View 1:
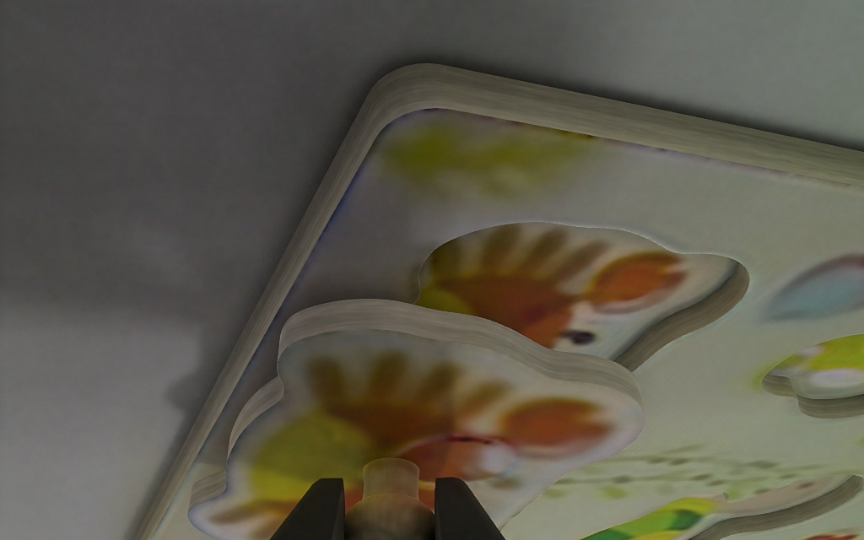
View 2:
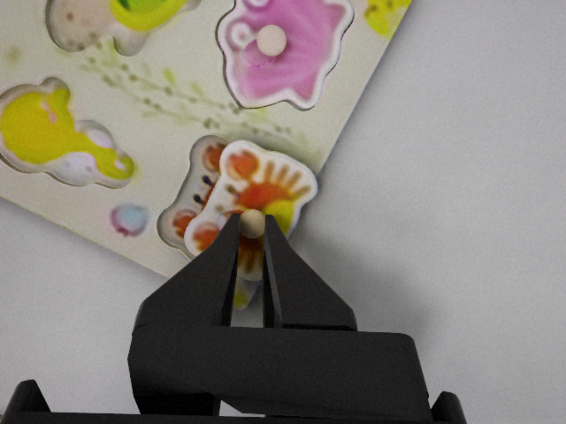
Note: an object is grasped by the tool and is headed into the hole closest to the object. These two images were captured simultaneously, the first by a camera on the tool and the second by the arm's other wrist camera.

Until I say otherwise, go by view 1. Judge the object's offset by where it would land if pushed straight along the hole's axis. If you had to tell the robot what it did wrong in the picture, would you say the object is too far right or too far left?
I'd say it's too far left.

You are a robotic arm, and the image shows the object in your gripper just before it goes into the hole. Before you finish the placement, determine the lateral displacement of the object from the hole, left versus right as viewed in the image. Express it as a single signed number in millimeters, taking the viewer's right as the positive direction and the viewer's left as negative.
-16.1 mm

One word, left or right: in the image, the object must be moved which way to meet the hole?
right

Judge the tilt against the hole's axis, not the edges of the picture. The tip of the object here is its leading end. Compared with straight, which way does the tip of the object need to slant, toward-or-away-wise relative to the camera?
Toward the camera

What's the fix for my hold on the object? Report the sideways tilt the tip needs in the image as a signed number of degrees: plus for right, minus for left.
-7°

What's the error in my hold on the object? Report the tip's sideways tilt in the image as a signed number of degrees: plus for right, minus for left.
7°
